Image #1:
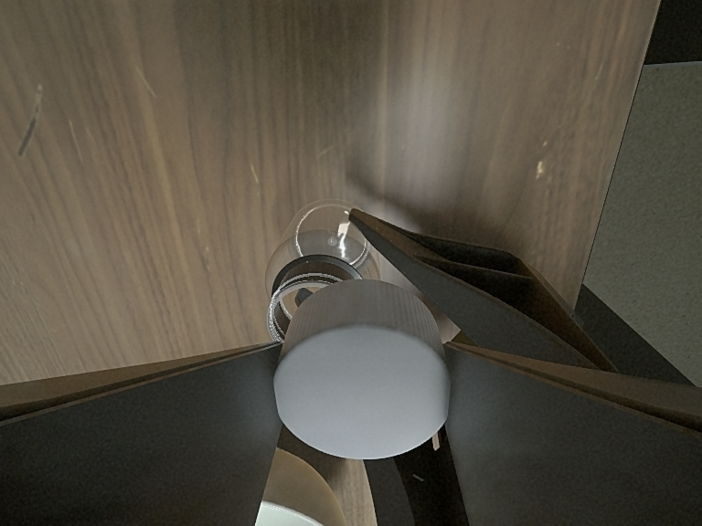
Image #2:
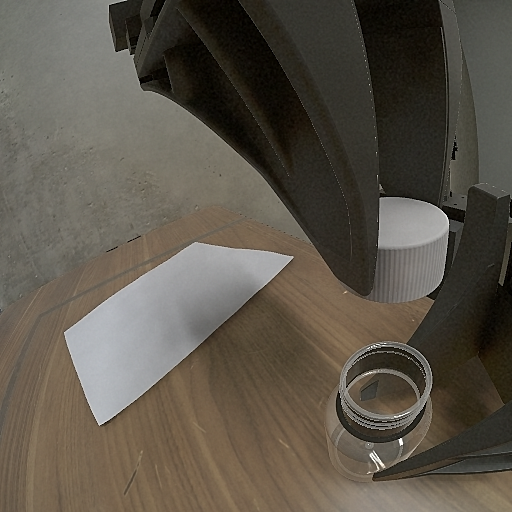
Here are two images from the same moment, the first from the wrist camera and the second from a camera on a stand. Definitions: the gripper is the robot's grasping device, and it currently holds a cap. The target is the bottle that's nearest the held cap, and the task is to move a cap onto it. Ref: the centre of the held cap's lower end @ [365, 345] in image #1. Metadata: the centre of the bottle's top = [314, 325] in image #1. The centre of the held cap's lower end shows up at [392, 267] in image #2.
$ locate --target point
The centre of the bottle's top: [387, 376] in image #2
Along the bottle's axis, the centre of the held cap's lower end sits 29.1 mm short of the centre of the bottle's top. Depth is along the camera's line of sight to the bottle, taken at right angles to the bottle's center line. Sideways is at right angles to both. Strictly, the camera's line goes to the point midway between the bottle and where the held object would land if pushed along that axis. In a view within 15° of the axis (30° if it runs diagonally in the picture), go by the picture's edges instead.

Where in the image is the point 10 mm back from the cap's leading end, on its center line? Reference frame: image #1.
[366, 374]
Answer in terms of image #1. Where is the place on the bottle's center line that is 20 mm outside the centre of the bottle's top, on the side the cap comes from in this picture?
[306, 366]
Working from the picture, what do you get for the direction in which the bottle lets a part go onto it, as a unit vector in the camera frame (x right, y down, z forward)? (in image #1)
[0.03, -0.43, 0.90]
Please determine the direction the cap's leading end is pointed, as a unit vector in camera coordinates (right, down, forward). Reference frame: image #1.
[0.03, -0.44, 0.90]
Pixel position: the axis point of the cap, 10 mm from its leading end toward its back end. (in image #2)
[392, 239]
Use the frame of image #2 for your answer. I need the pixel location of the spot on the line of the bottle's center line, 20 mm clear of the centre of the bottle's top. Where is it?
[394, 337]
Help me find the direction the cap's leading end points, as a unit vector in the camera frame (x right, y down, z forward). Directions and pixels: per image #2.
[0.25, 0.86, 0.45]
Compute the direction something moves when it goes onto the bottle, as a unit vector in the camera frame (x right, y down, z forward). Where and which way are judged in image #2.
[0.25, 0.86, 0.44]
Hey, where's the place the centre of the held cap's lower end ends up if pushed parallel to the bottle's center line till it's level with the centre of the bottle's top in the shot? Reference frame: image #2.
[387, 329]
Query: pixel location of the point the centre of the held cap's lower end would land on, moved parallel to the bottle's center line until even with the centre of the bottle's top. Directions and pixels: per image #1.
[365, 287]
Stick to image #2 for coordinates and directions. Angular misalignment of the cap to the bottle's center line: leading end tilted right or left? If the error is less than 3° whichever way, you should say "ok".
ok
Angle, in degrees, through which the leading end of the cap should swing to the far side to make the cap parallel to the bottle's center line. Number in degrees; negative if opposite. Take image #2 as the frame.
0
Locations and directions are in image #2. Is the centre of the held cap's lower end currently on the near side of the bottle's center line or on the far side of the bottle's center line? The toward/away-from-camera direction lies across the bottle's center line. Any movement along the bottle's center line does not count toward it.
far side
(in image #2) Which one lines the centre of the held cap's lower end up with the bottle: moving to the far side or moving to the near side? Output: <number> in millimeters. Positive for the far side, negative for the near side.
-22.2
